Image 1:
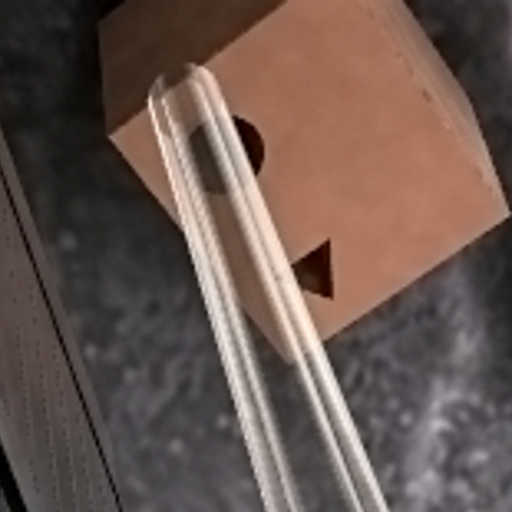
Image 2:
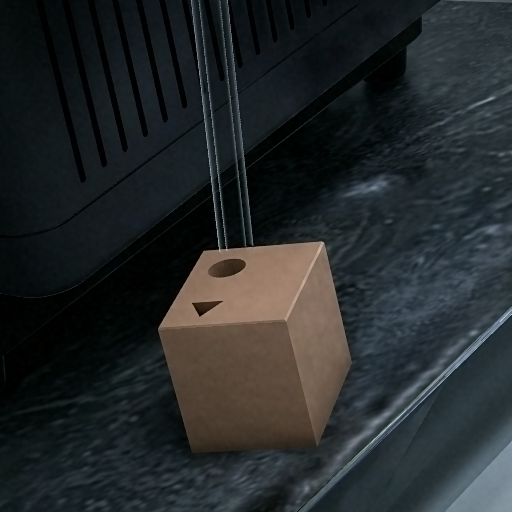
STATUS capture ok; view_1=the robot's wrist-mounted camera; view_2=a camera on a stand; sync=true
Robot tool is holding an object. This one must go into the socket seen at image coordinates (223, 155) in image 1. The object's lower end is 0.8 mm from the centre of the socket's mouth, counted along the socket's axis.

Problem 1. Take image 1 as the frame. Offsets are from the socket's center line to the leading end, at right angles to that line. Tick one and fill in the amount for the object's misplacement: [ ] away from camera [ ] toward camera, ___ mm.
Toward camera, 9.1 mm
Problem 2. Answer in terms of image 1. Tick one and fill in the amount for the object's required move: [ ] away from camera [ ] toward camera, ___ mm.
Away from camera, 9.1 mm
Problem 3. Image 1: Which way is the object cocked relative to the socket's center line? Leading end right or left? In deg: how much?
3 deg left
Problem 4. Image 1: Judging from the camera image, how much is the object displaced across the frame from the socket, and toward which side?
4.1 mm toward the left
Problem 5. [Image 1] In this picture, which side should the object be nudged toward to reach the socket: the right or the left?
It should be nudged toward the right.
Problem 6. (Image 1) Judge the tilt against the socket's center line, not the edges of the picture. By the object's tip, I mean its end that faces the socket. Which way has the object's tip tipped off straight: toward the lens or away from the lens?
Away from the lens, by 7°.
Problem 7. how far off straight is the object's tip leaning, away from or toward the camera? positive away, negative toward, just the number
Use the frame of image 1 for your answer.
+7°
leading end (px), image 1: [184, 101]
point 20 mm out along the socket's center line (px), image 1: [234, 219]
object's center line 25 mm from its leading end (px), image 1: [203, 155]
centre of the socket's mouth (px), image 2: [226, 268]
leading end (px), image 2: [236, 249]
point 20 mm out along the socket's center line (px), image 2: [211, 206]
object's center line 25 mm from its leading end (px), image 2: [227, 169]
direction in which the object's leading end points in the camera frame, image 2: [0.10, 0.92, 0.39]
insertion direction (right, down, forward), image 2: [0.22, 0.88, 0.43]
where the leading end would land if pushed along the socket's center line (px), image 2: [237, 251]
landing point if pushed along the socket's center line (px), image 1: [184, 99]
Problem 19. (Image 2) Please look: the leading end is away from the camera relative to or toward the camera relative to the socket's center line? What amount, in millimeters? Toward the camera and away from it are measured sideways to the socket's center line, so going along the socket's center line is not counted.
9.1 mm away
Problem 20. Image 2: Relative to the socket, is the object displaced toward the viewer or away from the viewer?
Away from the viewer
